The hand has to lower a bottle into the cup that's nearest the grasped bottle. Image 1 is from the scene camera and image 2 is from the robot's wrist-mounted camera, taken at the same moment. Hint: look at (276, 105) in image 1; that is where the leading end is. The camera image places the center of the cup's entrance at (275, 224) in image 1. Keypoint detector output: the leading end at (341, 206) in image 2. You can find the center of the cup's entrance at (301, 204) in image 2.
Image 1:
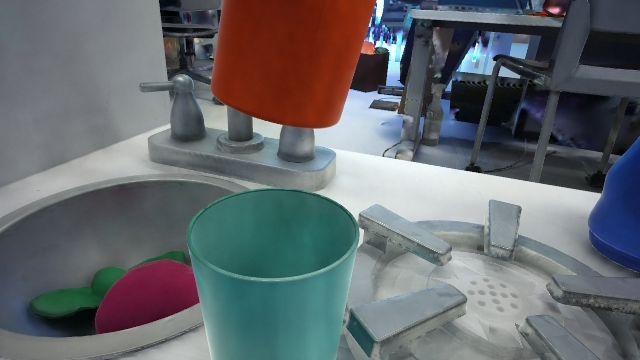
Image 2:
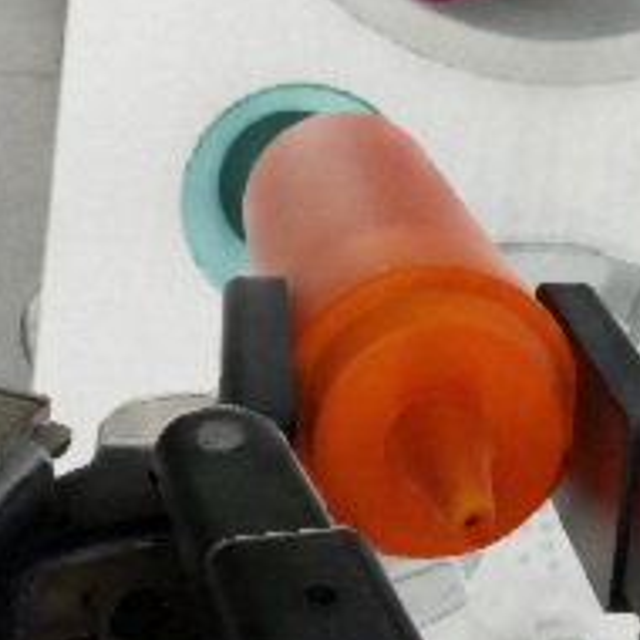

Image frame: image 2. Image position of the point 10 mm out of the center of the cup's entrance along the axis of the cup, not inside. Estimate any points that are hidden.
(302, 208)
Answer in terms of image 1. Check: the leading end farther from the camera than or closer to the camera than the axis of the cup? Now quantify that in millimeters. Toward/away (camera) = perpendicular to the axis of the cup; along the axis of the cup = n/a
6.4 mm farther
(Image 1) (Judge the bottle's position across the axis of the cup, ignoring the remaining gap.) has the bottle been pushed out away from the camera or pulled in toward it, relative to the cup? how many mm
pushed out away from the camera, 6.4 mm
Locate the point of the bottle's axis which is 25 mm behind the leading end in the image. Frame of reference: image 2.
(360, 251)
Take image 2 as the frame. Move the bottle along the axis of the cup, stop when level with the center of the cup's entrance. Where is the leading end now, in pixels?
(333, 194)
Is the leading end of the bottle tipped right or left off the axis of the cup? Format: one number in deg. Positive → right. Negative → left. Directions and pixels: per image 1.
-12
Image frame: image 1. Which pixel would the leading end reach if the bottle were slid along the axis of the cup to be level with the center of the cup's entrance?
(276, 213)
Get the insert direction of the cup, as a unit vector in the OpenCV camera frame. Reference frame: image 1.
[-0.05, 0.90, 0.42]
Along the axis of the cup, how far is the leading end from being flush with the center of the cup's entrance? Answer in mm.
32.2 mm
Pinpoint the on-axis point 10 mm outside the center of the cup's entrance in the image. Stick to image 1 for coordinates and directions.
(275, 193)
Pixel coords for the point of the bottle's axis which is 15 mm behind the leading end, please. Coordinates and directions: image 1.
(289, 46)
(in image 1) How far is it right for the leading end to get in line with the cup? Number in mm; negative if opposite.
-0.3
